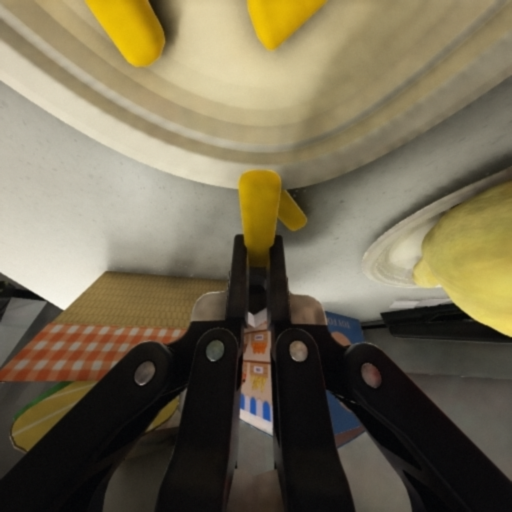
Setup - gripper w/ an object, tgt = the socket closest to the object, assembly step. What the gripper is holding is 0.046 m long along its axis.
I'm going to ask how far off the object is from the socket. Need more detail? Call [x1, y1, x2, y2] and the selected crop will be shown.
[210, 180, 350, 320]
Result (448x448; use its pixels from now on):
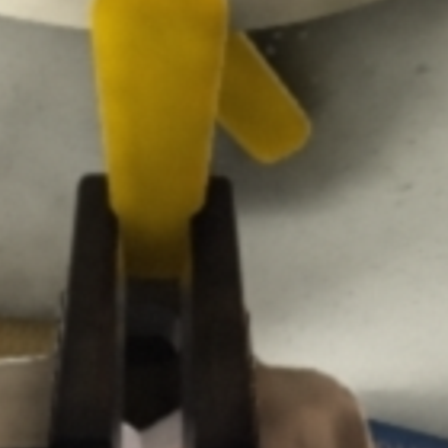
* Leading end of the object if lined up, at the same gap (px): (138, 306)
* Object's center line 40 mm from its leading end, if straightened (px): (157, 46)
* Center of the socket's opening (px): (140, 333)
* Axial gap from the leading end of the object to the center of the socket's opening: 11 mm

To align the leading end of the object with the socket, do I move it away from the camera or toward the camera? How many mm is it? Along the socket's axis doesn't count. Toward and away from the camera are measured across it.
Toward, 8 mm

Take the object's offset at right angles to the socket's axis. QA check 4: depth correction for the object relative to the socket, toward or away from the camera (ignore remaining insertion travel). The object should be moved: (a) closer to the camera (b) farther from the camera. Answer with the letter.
a
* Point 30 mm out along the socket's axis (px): (133, 237)
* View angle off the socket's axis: 22°
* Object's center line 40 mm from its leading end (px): (159, 41)
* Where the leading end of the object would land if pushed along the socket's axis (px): (156, 291)
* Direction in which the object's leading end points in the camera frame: [0.01, 0.55, 0.83]

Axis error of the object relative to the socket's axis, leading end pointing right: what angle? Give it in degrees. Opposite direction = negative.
0
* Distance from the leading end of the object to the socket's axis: 9 mm
